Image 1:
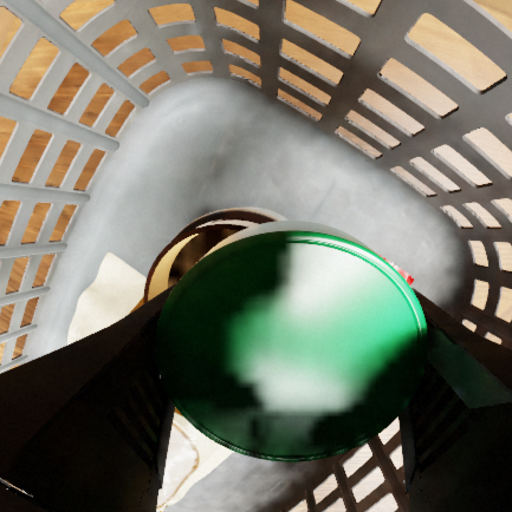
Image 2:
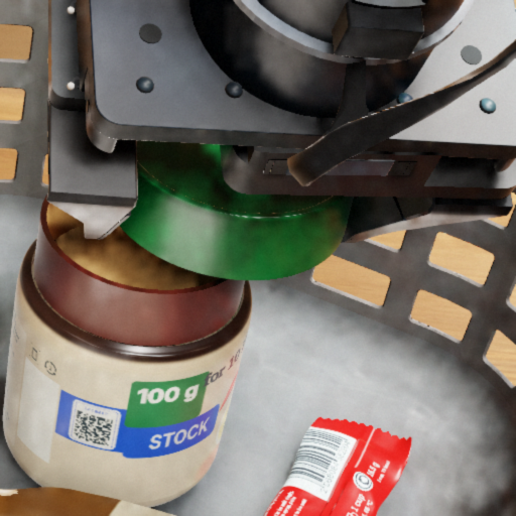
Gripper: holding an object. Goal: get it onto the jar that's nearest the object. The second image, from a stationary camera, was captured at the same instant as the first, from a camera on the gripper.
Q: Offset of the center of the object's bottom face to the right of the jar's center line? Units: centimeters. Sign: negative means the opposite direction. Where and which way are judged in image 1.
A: +2.00
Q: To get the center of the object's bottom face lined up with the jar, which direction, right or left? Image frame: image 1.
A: Left
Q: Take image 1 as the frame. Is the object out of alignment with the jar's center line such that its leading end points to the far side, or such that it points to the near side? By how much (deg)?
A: Near side, 1°
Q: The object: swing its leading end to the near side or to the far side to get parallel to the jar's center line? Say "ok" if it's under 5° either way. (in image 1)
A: ok
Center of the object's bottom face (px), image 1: (291, 334)
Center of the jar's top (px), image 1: (227, 314)
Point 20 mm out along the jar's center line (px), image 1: (215, 340)
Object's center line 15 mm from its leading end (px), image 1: (292, 359)
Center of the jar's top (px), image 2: (147, 225)
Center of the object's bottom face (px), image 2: (226, 200)
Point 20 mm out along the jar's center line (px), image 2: (158, 166)
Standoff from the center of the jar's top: 1.04 cm
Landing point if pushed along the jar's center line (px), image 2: (219, 230)
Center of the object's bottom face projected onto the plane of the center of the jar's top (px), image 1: (290, 321)
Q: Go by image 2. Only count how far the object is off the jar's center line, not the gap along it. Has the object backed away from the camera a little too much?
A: Yes
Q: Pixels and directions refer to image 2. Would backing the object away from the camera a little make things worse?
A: Yes
